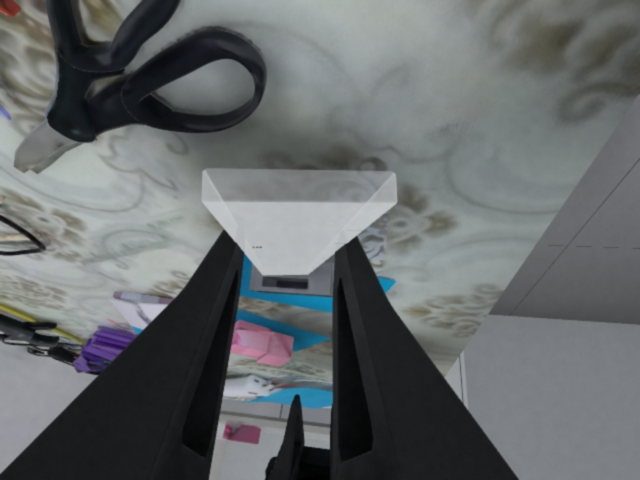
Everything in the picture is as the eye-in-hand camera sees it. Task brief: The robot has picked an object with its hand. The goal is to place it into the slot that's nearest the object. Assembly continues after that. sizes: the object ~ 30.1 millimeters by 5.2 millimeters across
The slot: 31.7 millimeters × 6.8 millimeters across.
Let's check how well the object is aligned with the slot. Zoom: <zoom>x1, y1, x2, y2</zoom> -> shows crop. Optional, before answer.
<zoom>140, 170, 350, 380</zoom>
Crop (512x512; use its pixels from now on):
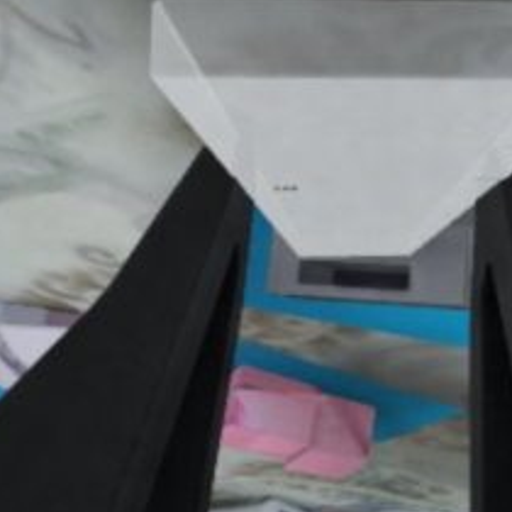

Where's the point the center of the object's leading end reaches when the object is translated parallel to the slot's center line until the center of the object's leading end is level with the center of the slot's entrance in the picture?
[359, 248]

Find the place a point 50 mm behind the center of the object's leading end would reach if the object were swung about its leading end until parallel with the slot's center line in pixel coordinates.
[293, 222]

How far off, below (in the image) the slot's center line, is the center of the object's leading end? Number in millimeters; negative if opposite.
-7.4

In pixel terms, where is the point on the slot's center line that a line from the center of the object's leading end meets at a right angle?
[348, 273]

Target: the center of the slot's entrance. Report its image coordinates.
[353, 275]

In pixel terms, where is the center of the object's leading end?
[354, 246]

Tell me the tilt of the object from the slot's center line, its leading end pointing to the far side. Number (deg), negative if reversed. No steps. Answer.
16

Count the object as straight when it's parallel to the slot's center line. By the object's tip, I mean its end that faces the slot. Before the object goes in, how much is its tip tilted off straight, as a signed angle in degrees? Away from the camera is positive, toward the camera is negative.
+16°

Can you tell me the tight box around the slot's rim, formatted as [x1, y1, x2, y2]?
[297, 259, 410, 291]

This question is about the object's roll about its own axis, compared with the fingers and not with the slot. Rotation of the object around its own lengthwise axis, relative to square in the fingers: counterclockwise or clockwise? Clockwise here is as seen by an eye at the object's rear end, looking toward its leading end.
Counterclockwise

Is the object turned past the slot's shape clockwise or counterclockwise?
counterclockwise

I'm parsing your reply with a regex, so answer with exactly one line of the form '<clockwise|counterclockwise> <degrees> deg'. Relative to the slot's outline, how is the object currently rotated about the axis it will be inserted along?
counterclockwise 5 deg

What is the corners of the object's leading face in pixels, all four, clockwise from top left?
[298, 237], [410, 236], [410, 255], [298, 257]

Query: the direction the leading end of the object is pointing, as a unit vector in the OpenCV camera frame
[-0.10, 0.15, 0.98]

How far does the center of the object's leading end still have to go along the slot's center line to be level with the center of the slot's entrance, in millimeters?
5.2 mm
